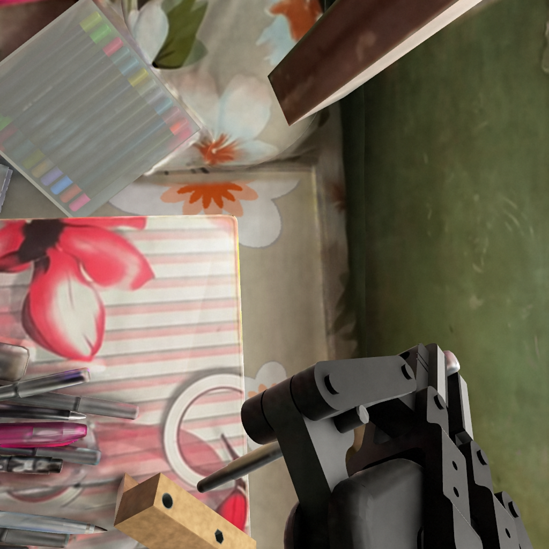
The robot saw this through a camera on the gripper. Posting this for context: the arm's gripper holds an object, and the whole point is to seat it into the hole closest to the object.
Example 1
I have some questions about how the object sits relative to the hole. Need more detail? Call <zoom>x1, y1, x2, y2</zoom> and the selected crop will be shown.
<zoom>130, 449, 230, 549</zoom>
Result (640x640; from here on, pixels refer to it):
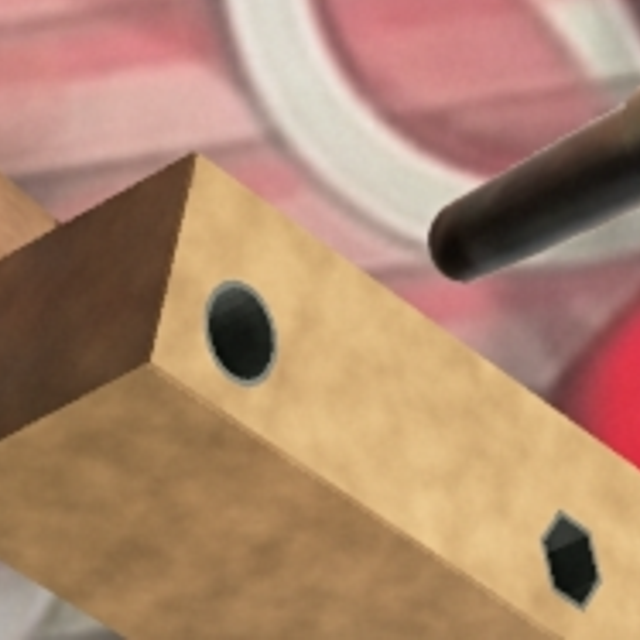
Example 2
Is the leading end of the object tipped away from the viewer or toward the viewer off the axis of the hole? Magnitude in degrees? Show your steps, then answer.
Leading end at [449, 248]
10 mm back along its center line: [529, 208]
If it were straight, that would be at [536, 202]
The difference has a component of 8.1 px toward the viewer
At about 7.1 px/mm, that's 8.1 / 7.1 = 1.1 mm
Its rear end leans asin(1.1 / 10) = 6° that way, so its leading end points away from the viewer
=> Away, 6°
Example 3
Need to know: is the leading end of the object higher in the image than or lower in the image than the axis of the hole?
Lower
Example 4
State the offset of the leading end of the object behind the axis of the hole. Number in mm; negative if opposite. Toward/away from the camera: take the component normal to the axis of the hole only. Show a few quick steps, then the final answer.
Leading end at [449, 248], hole at [241, 333]
Gap along the axis ≈ 26.1 mm
Pushed straight in, it lands at [230, 363]
Its miss has a component of 21.0 px toward the viewer
Scale that way ≈ 7.88 px/mm
Offset = 21.0 / 7.88 = 2.7 mm
=> -2.7
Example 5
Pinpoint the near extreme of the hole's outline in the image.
[213, 347]
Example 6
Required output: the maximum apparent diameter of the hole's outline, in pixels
94 px
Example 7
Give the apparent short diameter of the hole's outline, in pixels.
61 px
